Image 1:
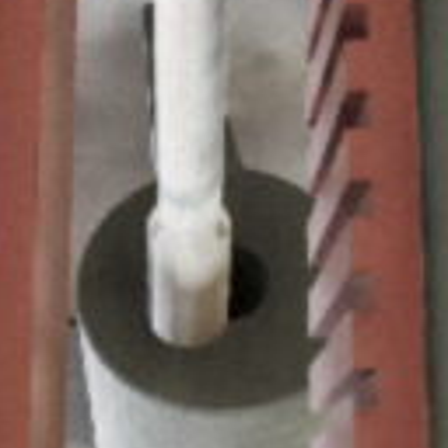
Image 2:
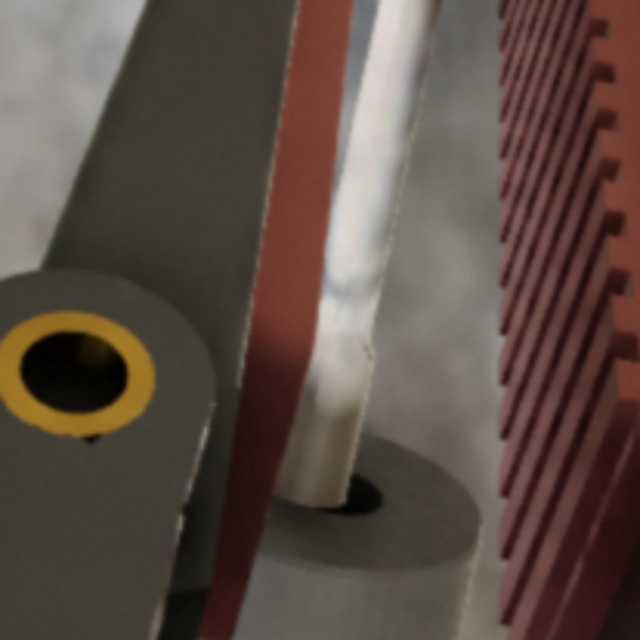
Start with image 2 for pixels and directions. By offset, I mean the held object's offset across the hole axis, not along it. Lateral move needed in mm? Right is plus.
2.1 mm
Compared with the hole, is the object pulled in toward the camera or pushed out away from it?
Pulled in
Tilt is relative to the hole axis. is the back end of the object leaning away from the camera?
yes
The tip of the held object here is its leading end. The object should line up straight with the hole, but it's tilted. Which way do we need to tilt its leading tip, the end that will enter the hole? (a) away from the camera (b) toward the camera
a
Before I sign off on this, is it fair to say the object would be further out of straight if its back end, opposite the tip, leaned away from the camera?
Yes
